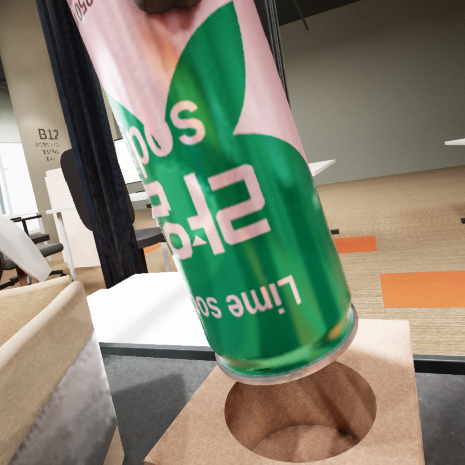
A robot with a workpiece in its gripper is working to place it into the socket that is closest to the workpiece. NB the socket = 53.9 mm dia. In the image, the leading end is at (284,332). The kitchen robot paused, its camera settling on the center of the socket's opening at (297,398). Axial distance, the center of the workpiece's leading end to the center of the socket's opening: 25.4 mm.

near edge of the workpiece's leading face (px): (293,382)
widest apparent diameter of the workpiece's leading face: 148 px
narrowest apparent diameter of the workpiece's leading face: 82 px
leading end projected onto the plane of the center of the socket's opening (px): (295,397)
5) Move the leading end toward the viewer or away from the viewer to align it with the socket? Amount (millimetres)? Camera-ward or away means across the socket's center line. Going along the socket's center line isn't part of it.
0 mm
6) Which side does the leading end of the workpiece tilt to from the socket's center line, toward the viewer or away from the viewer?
away
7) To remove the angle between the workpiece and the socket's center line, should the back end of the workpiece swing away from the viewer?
yes
